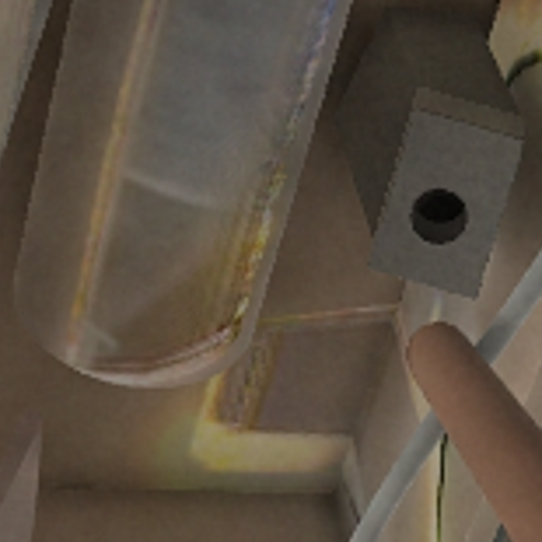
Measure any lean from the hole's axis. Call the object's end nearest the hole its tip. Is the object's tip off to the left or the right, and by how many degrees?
The left, 9.2°
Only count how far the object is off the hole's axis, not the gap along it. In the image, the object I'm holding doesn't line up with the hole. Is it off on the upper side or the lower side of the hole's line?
lower
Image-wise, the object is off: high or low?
Low
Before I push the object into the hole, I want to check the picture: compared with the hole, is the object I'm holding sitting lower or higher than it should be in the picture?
lower
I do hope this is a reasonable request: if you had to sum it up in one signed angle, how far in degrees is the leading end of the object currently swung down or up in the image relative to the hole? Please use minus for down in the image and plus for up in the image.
-4.7°
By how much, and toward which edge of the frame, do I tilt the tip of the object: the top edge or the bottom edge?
4.7° toward the top edge
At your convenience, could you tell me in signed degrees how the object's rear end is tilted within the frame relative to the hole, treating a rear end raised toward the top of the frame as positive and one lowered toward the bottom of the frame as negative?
+4.7°
